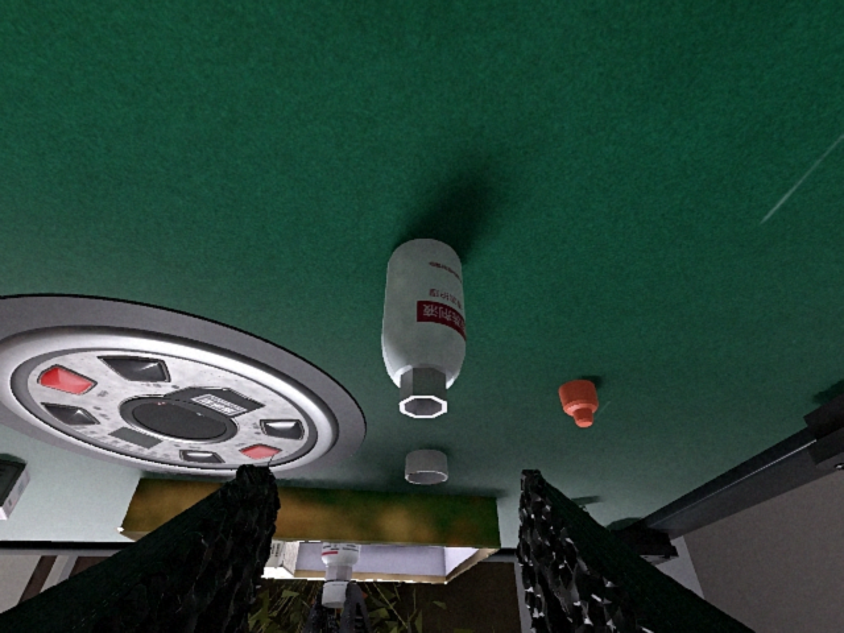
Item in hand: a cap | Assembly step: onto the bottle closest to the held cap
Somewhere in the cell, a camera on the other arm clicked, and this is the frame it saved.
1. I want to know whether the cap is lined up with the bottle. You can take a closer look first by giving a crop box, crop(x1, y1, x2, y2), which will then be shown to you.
crop(280, 493, 420, 633)
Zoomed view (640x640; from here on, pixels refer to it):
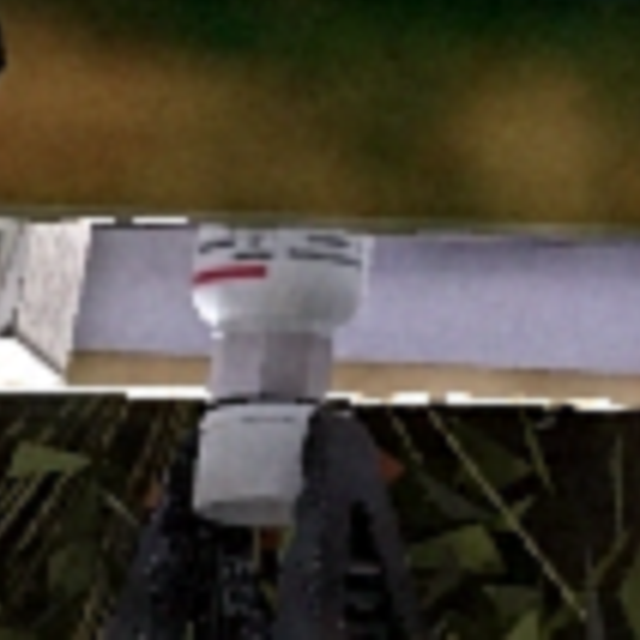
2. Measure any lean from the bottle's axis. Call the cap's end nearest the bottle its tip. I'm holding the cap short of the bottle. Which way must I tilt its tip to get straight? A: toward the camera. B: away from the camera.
A
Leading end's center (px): (278,421)
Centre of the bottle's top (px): (266,402)
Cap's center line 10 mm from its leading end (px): (271,480)
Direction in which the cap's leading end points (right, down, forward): [-0.01, -0.71, 0.70]
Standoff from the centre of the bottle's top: 3.2 mm
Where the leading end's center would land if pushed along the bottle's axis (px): (280,402)
